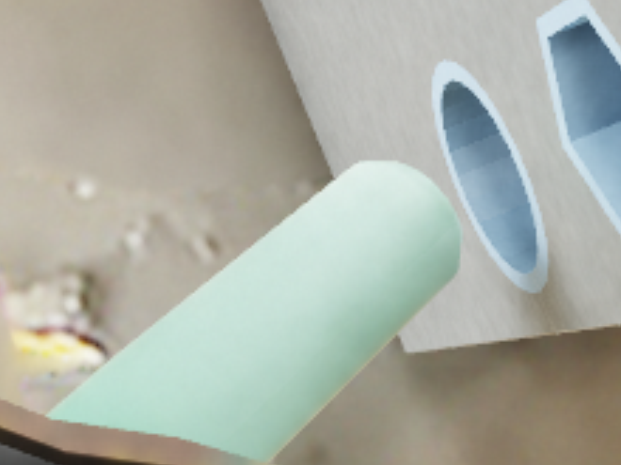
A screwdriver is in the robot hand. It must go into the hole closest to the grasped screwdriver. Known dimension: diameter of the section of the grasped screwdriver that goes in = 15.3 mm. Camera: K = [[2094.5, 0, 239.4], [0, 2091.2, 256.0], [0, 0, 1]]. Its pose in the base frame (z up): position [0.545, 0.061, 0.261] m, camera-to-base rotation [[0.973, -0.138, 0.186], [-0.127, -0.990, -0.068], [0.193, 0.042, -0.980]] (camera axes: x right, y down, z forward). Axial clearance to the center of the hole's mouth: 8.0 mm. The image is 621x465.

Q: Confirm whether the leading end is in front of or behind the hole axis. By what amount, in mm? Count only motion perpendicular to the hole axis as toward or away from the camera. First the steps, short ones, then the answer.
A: Leading end at (427, 200), hole at (488, 177)
Gap along the axis ≈ 8.0 mm
Pushed straight in, it lands at (503, 169)
Its miss has a component of 17.5 px toward the viewer
Scale that way ≈ 3.05 px/mm
Offset = 17.5 / 3.05 = 5.7 mm
So: 5.7 mm in front
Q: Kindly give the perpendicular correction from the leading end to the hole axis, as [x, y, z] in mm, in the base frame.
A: [0.2, -0.8, -5.7]
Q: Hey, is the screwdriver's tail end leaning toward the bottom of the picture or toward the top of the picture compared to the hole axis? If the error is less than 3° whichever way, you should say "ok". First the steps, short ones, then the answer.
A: Leading end at (427, 200)
30 mm back along its center line: (199, 401)
If it were straight, that would be at (130, 322)
The difference has a component of 97.3 px toward the bottom of the picture
At about 11.21 px/mm, that's 97.3 / 11.21 = 8.7 mm
Its tail end leans asin(8.7 / 30) = 17° that way, so its leading end points toward the top of the picture
So: Down
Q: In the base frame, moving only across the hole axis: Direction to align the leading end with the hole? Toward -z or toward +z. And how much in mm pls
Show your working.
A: Move toward the bottom of the picture ≈ 0.1 mm, along [0.24, -0.96, 0.12]
Move away from the viewer ≈ 5.8 mm, along [0.03, -0.12, -0.99]
z: 0.1 × 0.12 + 5.8 × -0.99 = -5.7 mm
So: 5.7 mm -z
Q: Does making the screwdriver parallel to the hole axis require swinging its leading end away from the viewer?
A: No
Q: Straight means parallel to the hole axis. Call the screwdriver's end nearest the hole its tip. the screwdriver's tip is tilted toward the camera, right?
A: no
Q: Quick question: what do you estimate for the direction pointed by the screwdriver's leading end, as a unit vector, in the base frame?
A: [0.84, 0.47, -0.28]
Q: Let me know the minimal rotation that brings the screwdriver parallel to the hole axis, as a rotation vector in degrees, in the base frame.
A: [4, -16, -15]
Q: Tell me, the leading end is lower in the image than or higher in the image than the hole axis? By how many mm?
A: 0.1 mm higher
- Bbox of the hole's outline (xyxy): [441, 79, 538, 274]
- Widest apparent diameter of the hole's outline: 209 px
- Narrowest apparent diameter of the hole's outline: 59 px
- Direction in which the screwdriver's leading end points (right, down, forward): [0.70, -0.59, 0.40]
